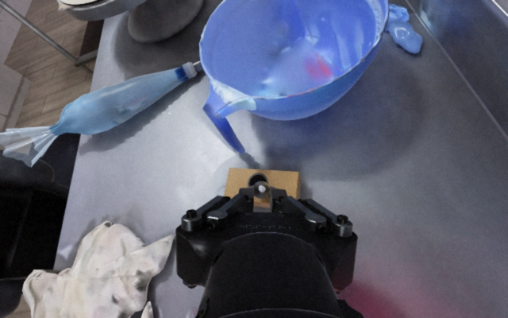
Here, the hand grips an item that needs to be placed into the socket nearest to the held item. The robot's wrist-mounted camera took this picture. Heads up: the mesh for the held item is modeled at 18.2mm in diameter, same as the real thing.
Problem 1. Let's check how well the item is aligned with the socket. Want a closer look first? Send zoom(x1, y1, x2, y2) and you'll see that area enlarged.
zoom(220, 160, 320, 260)
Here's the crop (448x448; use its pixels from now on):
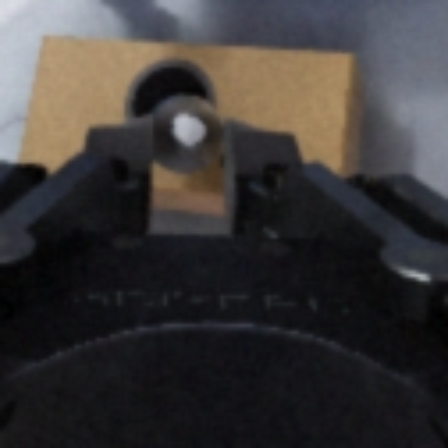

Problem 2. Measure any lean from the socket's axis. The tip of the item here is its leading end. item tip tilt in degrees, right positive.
-16

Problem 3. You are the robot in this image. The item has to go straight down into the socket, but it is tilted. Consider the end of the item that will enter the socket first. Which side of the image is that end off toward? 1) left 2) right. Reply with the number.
1

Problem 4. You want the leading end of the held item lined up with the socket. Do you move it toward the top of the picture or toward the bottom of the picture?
up

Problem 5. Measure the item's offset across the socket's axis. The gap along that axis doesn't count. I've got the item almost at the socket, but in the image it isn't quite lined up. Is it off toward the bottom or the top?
bottom

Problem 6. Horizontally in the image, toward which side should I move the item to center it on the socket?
The left.

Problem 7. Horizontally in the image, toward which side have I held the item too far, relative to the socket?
The right.

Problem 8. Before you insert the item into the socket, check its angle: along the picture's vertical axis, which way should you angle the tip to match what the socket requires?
Down

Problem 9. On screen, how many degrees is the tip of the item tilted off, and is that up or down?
13°, up
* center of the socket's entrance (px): [169, 103]
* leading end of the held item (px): [183, 133]
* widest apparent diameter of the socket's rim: 78 px
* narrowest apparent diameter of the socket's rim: 72 px
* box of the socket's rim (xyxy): [132, 66, 207, 141]
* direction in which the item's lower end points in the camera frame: [-0.01, 0.16, 0.99]
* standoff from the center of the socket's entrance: 1.2 cm
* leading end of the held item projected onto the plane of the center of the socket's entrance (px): [196, 146]
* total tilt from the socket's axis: 21 degrees
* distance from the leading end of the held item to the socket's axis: 1.3 cm
